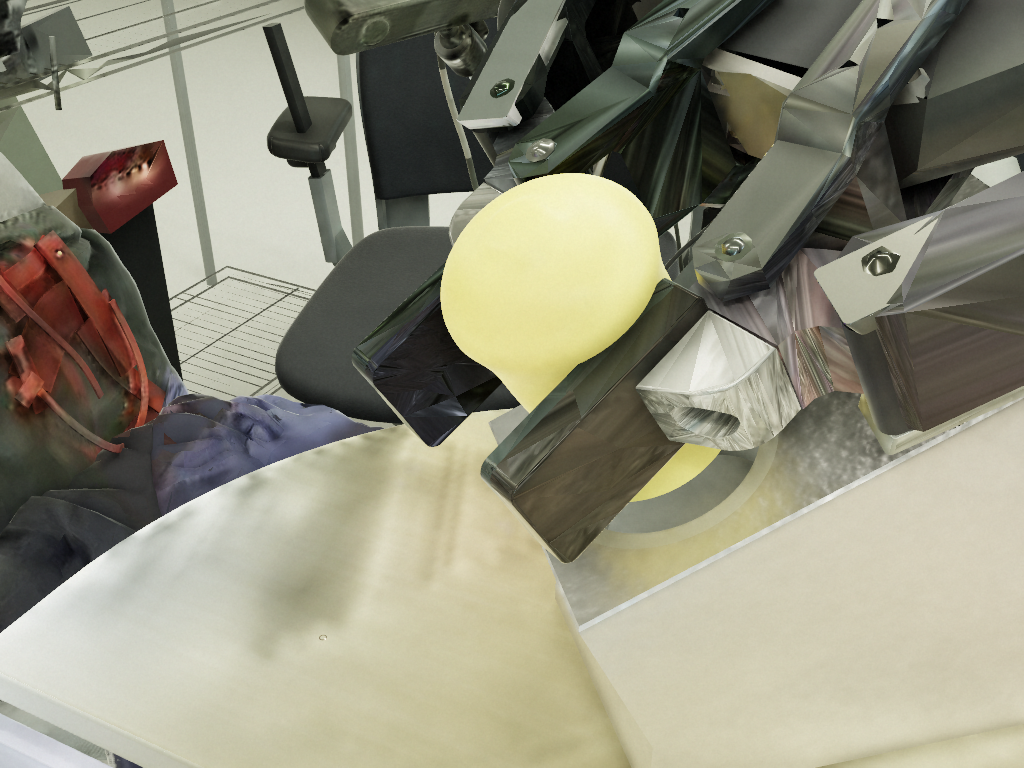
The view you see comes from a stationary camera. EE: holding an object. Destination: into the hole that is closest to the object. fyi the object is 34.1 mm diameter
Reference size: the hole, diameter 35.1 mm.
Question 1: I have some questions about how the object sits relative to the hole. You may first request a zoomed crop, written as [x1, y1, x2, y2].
[430, 130, 1000, 700]
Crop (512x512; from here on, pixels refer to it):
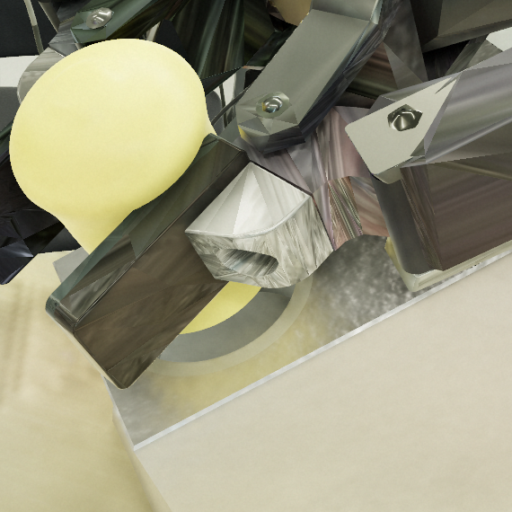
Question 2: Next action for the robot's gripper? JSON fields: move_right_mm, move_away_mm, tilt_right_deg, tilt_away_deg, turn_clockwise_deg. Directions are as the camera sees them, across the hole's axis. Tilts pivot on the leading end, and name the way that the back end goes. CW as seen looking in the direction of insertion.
{"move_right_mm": -0.1, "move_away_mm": -0.5, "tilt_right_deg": 5, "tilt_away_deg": 11, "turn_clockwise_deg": 0}
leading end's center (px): (189, 253)
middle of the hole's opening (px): (205, 288)
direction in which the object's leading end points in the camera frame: [0.42, 0.53, 0.74]
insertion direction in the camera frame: [0.39, 0.69, 0.61]
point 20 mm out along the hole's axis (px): (170, 215)
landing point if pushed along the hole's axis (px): (205, 286)
